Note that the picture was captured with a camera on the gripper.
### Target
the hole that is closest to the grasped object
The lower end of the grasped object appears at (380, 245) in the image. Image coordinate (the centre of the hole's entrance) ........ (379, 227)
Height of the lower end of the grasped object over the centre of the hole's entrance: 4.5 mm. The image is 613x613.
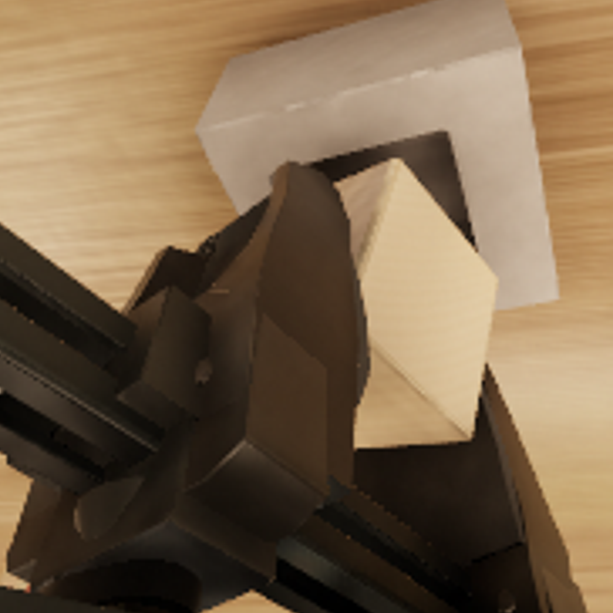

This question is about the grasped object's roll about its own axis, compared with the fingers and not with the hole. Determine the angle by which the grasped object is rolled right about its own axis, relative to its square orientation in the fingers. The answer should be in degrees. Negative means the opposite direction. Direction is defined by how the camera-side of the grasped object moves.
-0.1

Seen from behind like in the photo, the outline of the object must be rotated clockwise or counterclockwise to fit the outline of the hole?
clockwise

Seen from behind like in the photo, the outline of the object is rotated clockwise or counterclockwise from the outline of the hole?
counterclockwise

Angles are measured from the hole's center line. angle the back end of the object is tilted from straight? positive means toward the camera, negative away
-10.1°

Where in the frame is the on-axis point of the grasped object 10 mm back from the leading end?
(365, 290)

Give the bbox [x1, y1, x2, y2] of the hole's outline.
[262, 128, 484, 305]

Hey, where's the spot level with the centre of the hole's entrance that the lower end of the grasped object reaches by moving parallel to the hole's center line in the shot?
(381, 228)

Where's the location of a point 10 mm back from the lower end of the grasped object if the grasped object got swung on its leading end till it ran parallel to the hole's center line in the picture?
(379, 284)
